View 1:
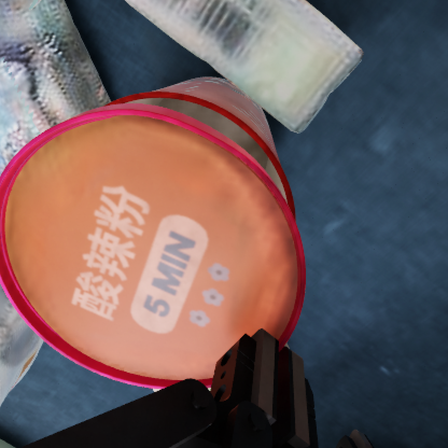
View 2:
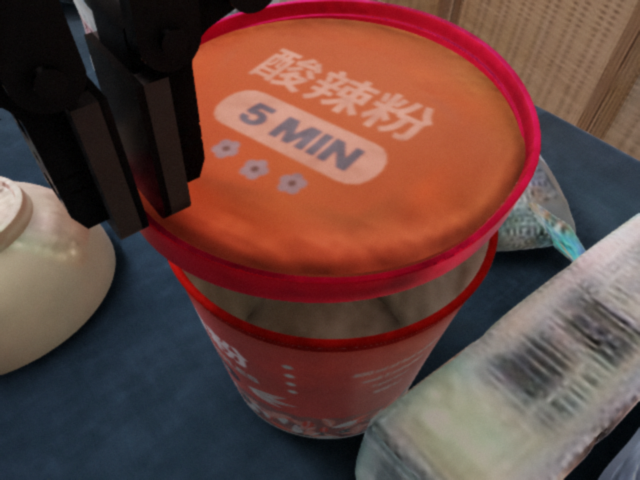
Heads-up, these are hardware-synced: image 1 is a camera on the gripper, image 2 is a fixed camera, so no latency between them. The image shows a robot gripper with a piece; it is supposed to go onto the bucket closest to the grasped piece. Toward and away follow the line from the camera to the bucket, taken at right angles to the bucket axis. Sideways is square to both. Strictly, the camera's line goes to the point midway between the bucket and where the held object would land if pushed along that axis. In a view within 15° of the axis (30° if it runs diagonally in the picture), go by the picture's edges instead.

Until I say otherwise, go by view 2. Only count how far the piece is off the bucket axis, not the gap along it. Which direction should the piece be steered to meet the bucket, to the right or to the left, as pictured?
It should be steered to the right.
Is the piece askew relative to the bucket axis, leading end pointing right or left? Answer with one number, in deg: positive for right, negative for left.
-1
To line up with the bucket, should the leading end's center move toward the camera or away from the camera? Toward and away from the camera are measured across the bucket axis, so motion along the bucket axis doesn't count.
Toward
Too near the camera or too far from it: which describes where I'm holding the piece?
Too far from it.
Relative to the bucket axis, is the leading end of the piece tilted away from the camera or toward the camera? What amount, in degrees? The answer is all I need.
Away, 1 degree
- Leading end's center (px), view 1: [146, 249]
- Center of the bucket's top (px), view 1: [167, 216]
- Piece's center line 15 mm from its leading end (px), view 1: [135, 270]
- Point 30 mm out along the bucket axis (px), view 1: [147, 252]
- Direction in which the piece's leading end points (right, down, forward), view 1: [0.23, -0.30, 0.93]
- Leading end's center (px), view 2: [322, 140]
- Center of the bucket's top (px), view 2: [329, 200]
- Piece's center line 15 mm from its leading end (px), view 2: [324, 99]
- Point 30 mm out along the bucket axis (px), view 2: [332, 127]
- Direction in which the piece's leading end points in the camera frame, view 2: [-0.03, 0.63, 0.77]
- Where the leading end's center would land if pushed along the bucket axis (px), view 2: [321, 192]
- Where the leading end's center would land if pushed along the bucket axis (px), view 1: [161, 223]
